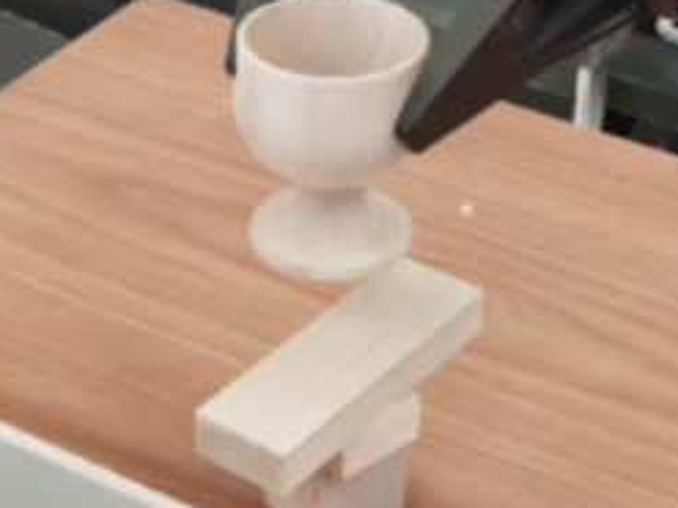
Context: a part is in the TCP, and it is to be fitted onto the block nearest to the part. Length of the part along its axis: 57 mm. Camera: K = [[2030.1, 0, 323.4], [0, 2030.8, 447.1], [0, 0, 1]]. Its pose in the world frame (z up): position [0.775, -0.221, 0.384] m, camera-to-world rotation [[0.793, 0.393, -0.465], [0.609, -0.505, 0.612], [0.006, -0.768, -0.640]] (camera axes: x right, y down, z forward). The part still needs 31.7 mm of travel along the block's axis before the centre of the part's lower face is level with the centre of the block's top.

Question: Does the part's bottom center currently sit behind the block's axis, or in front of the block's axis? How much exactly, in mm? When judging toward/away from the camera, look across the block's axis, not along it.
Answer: behind, 4.7 mm

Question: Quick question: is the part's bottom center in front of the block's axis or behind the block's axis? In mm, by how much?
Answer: behind, 4.7 mm

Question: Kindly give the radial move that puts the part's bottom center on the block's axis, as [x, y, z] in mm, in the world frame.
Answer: [6.0, -1.4, 0.0]

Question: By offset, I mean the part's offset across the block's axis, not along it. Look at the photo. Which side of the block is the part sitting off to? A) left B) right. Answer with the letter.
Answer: A

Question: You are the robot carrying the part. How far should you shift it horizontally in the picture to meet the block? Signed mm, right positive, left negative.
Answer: +3.9 mm

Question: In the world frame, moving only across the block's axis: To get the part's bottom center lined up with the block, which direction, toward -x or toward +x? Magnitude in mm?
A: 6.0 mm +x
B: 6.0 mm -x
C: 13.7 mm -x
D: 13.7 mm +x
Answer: A

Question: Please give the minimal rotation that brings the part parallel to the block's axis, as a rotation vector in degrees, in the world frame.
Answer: [1, 1, 0]

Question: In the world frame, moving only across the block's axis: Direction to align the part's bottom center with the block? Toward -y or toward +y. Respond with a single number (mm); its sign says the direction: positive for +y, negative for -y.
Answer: -1.4

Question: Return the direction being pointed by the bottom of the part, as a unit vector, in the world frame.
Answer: [0.01, -0.02, -1.00]

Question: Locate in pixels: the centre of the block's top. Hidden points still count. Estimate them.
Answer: [344, 347]

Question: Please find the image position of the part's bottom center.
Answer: [330, 237]

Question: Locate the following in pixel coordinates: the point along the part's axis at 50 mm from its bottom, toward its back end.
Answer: [333, 62]

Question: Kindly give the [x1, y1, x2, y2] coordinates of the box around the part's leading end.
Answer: [250, 195, 410, 282]

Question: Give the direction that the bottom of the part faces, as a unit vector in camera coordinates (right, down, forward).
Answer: [-0.01, 0.78, 0.62]

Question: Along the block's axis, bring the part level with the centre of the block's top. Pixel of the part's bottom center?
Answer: [329, 336]

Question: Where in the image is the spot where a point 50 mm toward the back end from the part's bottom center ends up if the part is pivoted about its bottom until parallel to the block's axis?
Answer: [332, 64]

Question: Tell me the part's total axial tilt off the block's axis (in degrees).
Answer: 1°
